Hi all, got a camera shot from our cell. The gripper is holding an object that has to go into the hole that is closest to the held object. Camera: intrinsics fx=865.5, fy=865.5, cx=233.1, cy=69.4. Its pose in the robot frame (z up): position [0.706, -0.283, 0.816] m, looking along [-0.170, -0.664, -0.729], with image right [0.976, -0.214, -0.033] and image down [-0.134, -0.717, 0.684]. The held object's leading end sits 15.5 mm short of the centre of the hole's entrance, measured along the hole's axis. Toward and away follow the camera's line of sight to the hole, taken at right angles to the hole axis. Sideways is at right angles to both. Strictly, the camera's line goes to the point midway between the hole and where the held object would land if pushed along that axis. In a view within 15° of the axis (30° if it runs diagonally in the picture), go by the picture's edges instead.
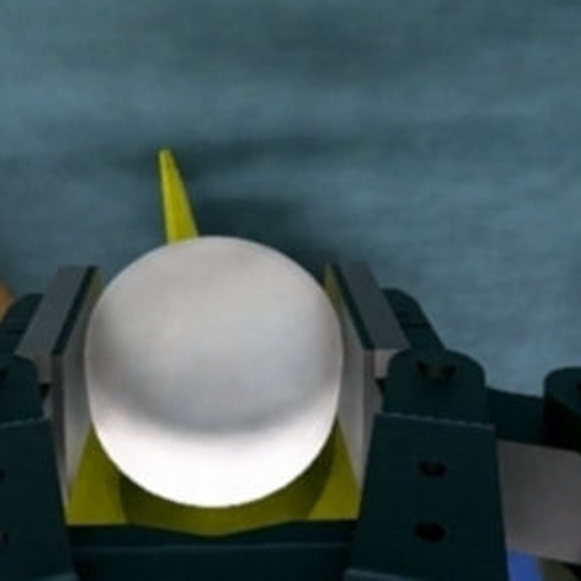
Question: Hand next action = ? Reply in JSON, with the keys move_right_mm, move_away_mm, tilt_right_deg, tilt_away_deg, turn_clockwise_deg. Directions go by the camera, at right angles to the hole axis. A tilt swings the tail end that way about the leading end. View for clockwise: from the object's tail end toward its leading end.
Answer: {"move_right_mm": -3.6, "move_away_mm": -0.8, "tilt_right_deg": -14, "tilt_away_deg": 2, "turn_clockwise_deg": 0}
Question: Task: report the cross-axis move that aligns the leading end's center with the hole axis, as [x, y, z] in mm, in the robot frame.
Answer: [-2.8, 0.0, 2.4]
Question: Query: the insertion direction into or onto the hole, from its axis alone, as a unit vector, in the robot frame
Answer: [0.00, -1.00, 0.00]
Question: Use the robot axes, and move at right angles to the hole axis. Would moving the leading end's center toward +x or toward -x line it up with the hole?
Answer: -x
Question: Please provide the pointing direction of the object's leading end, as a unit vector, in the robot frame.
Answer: [-0.23, -0.97, 0.08]
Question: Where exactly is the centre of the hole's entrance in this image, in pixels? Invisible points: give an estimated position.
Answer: [217, 437]
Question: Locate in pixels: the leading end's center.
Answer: [213, 381]
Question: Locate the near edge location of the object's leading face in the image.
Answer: [270, 494]
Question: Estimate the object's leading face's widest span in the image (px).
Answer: 248
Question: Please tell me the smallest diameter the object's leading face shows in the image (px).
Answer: 224
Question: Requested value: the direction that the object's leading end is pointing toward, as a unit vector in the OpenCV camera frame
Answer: [-0.02, 0.78, 0.62]
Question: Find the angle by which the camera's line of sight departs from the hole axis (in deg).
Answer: 27
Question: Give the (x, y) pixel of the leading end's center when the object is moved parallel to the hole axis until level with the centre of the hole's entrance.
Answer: [233, 423]
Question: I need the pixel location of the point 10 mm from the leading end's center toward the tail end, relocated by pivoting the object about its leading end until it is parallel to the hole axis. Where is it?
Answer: [199, 351]
